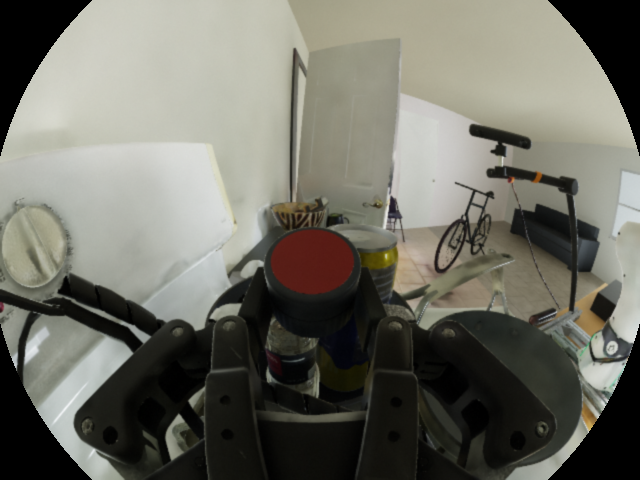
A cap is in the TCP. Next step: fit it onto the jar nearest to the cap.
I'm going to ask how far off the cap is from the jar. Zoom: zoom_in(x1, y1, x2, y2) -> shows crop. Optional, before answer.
zoom_in(170, 230, 420, 480)
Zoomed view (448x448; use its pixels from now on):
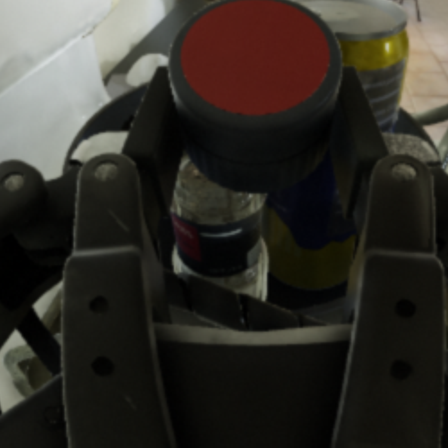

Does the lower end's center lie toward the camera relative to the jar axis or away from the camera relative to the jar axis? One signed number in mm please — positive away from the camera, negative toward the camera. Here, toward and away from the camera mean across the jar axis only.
-18

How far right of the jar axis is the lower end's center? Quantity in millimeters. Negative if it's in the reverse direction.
14

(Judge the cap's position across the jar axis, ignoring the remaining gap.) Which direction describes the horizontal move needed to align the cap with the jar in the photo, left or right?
Left

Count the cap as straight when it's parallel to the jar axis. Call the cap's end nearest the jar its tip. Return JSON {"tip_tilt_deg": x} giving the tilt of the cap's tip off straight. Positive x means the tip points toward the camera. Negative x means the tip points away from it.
{"tip_tilt_deg": -25}
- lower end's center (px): (256, 123)
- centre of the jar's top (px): (212, 156)
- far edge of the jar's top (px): (213, 130)
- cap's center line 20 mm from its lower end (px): (255, 85)
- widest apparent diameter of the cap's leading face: 150 px
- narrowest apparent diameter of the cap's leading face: 129 px
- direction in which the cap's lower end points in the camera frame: [-0.02, 0.70, 0.72]

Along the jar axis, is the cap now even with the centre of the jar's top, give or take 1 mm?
no
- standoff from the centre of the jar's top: 27 mm
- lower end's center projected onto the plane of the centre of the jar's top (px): (255, 189)
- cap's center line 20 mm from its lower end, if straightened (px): (256, 63)
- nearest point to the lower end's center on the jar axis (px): (209, 93)
